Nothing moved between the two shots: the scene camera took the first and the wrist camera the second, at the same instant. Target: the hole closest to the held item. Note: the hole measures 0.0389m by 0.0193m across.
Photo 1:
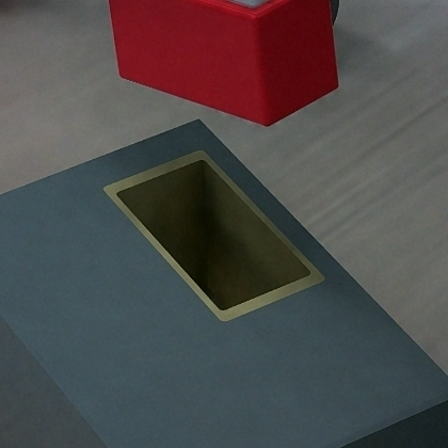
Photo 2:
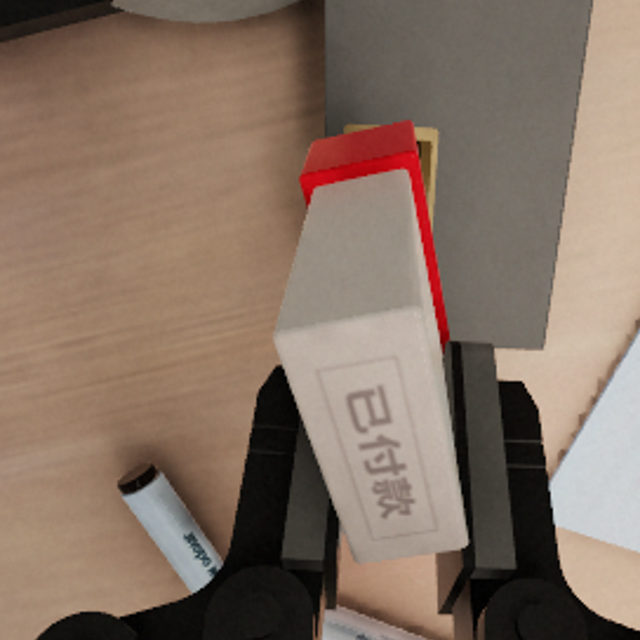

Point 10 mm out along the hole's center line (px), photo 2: [389, 230]
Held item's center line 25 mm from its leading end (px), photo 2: [383, 290]
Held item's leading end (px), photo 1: [227, 83]
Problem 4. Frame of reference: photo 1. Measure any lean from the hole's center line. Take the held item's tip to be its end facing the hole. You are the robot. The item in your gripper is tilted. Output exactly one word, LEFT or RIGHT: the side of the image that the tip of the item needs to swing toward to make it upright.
LEFT
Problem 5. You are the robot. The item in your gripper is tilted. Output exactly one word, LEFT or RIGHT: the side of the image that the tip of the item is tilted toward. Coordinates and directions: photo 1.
RIGHT
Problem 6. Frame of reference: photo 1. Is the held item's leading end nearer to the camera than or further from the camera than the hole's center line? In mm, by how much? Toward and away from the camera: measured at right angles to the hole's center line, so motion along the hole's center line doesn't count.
Nearer, 1 mm
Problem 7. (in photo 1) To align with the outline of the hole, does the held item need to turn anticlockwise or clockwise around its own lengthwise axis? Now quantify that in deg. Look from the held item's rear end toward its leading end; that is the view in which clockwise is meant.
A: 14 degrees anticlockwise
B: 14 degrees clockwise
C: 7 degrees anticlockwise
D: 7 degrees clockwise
B
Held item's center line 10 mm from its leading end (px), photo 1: [221, 31]
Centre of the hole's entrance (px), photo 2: [387, 224]
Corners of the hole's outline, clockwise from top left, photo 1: [114, 193], [203, 158], [312, 273], [221, 311]
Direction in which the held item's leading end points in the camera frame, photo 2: [-0.01, -0.60, 0.80]
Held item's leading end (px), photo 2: [383, 232]
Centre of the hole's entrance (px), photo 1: [212, 232]
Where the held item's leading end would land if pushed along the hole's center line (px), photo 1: [229, 236]
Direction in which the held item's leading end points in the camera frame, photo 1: [0.12, 0.88, 0.47]
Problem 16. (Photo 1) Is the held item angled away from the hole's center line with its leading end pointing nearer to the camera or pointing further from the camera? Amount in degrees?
Nearer, 13 degrees
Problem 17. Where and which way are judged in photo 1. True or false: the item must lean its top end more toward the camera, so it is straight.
True
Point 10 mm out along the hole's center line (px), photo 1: [211, 191]
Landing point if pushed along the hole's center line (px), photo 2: [379, 213]
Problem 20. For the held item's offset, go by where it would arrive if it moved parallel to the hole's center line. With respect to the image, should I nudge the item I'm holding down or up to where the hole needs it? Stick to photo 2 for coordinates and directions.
down
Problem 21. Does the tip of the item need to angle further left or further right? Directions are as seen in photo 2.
Further left
